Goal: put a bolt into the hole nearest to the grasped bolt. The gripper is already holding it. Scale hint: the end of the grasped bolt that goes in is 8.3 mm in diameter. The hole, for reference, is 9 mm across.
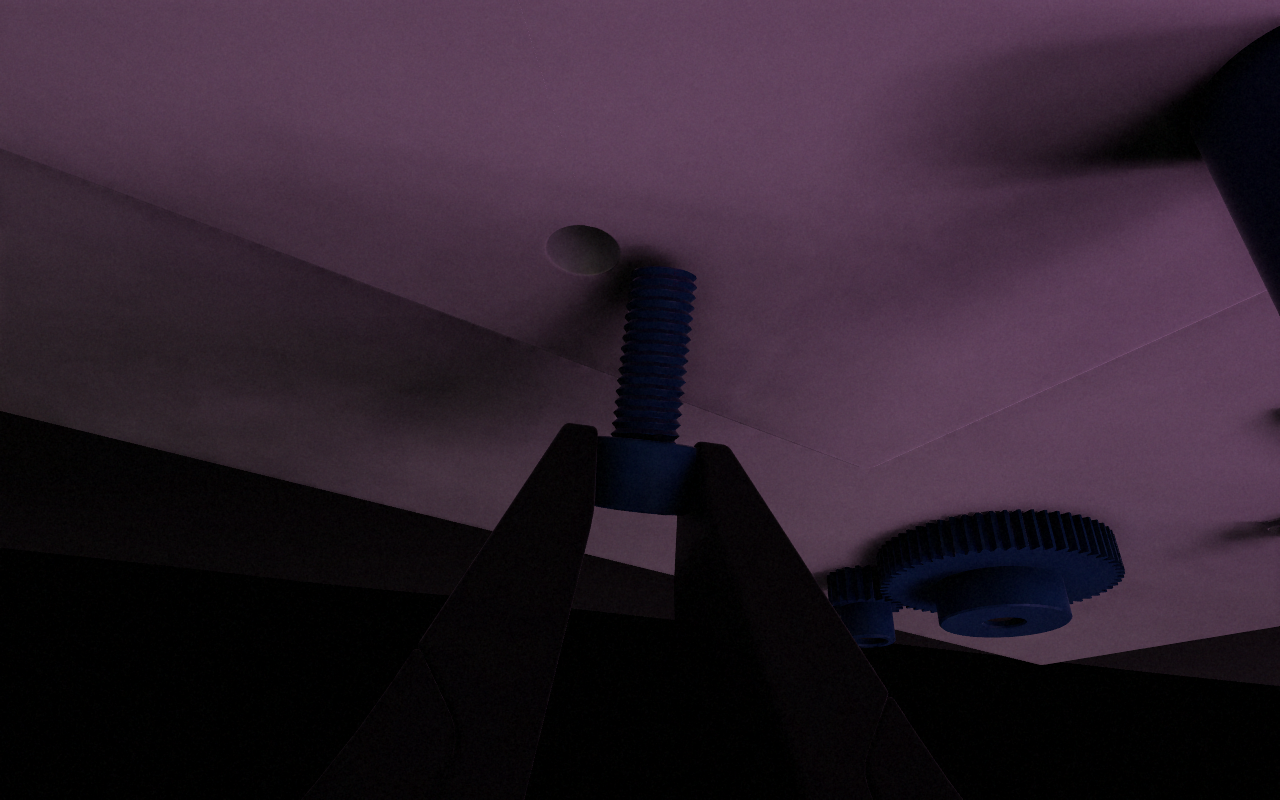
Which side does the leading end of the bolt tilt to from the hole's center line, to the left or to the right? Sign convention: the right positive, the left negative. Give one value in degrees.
3

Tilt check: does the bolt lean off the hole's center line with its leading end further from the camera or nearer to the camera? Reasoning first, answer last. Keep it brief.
If it were straight, the bolt would be seen about 50° from end-on
It's seen about 76° from end-on
Its tail end leans 76 - 50 = 26° further from the camera, so its leading end points nearer to the camera
=> Nearer

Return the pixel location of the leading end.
(663, 275)

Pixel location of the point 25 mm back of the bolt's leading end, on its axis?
(641, 480)

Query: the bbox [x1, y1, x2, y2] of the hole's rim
[547, 226, 619, 275]

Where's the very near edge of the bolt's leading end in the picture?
(665, 266)

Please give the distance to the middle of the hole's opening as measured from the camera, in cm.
9.6 cm

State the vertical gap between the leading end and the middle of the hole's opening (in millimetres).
3.2 mm

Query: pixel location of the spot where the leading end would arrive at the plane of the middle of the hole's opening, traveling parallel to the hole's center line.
(664, 255)
